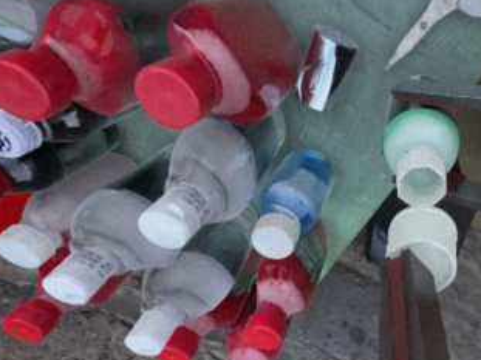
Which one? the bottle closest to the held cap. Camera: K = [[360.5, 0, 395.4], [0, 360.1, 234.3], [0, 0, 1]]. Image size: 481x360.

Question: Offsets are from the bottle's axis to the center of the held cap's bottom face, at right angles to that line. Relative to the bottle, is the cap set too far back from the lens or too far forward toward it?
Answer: Too far back from the lens, 11.1 mm.
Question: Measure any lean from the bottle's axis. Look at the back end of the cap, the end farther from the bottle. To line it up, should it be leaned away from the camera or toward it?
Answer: Away
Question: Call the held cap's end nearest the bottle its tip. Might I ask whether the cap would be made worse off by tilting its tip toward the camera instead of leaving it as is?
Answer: No
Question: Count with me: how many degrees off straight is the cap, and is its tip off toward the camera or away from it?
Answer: 4 degrees, away from the camera.
